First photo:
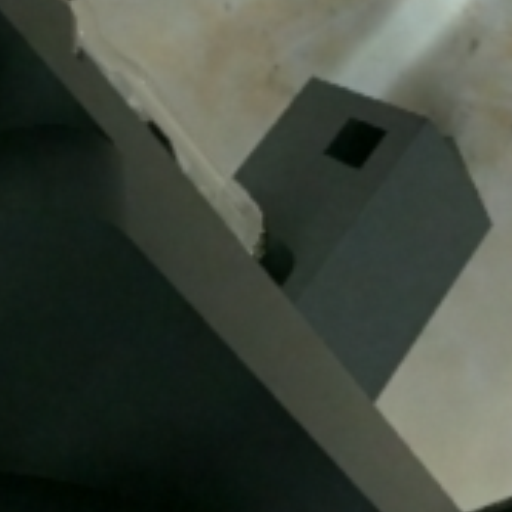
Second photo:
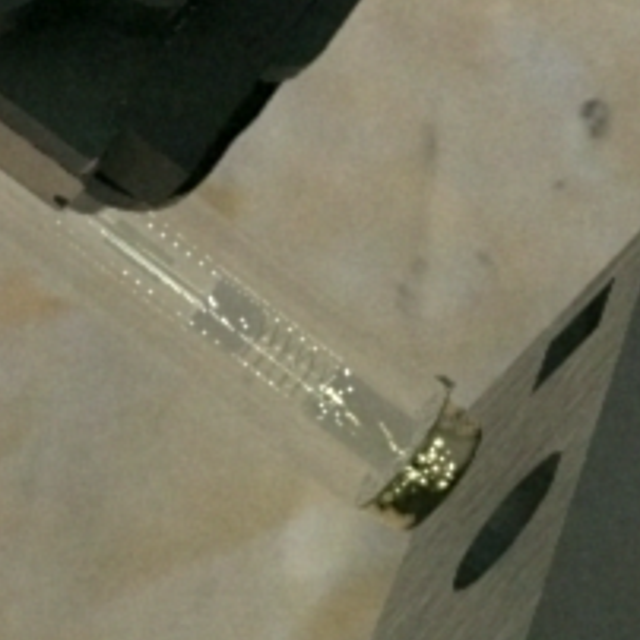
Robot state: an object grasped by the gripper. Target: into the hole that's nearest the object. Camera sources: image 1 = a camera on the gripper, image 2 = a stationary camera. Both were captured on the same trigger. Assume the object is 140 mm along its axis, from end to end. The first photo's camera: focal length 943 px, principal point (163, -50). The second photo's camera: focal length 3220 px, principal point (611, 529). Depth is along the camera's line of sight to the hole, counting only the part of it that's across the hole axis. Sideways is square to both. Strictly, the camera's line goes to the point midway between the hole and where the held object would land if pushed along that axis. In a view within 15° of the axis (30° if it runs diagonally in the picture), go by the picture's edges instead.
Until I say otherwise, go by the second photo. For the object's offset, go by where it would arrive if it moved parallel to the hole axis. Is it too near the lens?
No

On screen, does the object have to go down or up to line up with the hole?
Up

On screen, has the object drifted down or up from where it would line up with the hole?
Down

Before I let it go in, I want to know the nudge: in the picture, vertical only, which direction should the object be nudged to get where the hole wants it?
Up
